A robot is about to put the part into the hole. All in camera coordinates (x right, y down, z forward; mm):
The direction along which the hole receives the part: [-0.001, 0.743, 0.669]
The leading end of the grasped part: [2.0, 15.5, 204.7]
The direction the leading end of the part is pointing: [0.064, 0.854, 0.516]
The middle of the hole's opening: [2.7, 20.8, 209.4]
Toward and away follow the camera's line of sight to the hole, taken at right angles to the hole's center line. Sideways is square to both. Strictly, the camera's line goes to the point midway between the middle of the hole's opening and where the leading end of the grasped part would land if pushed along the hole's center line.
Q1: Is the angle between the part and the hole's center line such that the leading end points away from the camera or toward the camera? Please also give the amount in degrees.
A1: toward, 10.8°
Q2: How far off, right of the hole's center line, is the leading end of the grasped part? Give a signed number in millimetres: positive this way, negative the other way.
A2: -1
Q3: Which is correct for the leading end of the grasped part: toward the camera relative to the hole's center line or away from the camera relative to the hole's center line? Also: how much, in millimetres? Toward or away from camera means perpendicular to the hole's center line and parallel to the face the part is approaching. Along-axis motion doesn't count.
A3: 0 mm
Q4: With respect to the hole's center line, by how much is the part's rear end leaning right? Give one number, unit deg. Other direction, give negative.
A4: -3.9
